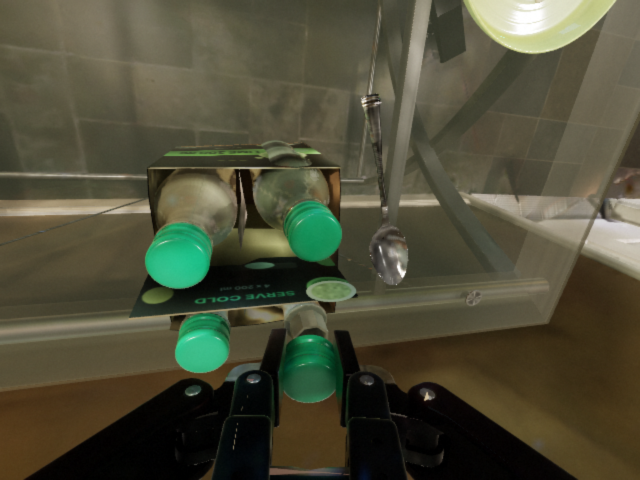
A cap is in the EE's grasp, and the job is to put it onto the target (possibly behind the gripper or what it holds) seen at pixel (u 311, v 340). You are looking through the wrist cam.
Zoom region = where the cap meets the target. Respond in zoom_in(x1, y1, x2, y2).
zoom_in(230, 270, 360, 400)
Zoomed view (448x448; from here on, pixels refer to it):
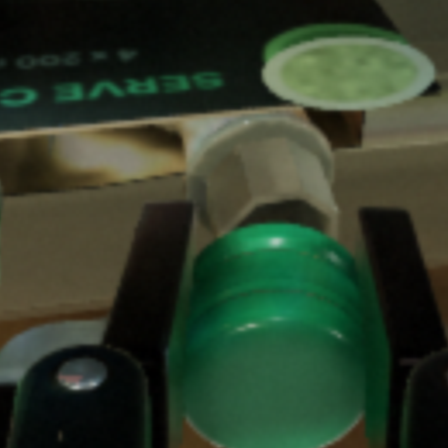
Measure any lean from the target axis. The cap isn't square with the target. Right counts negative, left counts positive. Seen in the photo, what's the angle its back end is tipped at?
12°
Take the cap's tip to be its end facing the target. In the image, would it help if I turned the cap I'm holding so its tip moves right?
No
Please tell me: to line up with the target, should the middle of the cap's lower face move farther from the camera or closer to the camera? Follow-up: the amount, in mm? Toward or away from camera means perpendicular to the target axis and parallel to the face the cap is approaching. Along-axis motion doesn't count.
farther, 8.3 mm
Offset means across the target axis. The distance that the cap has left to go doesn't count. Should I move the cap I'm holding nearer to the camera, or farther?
I should move it farther.
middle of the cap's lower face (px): (273, 291)
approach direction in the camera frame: [-0.24, -0.40, 0.88]
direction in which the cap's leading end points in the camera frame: [-0.03, -0.42, 0.91]
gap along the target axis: 17.2 mm
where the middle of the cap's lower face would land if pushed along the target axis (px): (250, 209)
